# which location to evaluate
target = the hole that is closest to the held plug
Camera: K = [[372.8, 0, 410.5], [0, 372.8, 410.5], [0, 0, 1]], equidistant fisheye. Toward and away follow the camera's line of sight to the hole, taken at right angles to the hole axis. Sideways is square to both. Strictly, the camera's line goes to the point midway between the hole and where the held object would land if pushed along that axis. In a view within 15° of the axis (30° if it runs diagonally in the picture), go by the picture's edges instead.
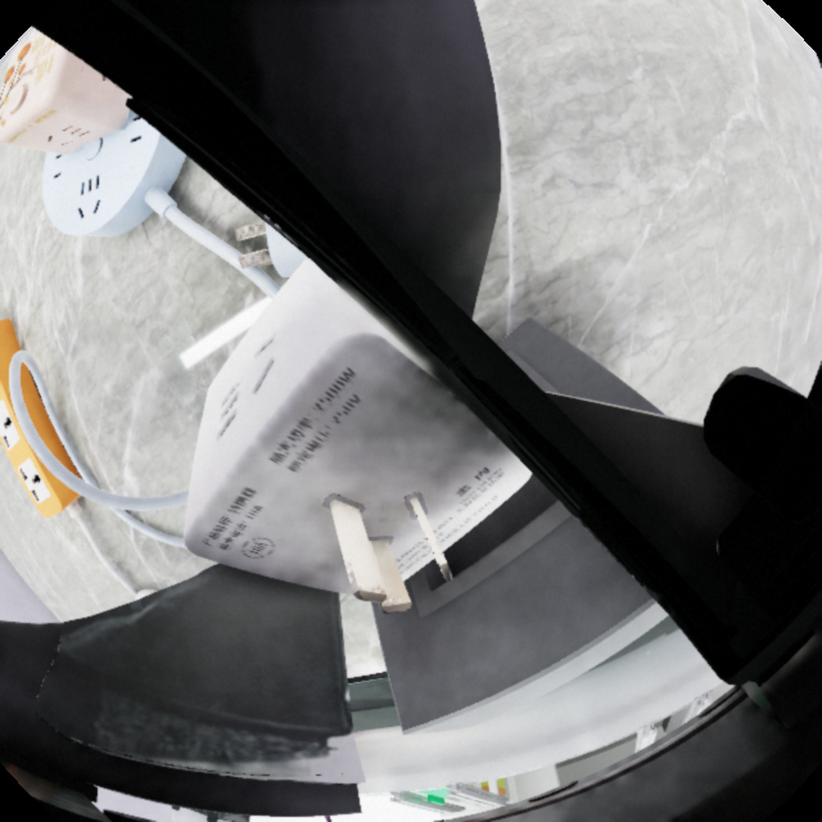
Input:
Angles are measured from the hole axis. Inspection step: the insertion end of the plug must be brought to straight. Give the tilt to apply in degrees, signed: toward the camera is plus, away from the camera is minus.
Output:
5°
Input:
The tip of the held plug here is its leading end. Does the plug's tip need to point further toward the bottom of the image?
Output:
Yes
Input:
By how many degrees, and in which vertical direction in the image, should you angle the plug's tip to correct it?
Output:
5° down
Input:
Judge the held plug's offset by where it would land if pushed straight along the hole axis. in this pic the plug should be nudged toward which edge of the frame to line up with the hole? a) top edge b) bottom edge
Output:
a
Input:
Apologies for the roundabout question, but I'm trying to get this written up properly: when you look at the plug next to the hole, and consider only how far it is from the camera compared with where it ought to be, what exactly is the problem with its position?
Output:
It's too far from the camera
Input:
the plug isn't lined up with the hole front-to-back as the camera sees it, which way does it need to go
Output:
forward, toward the camera
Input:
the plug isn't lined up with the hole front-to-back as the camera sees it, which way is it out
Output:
back, away from the camera
